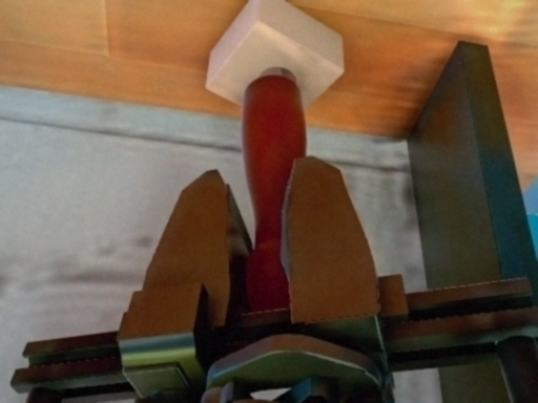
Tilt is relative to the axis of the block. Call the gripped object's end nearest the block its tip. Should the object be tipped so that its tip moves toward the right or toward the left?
Its tip should move toward the right.

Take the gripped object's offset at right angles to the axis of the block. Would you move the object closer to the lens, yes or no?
Yes

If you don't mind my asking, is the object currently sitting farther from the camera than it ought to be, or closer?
farther

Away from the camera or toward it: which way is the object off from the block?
away
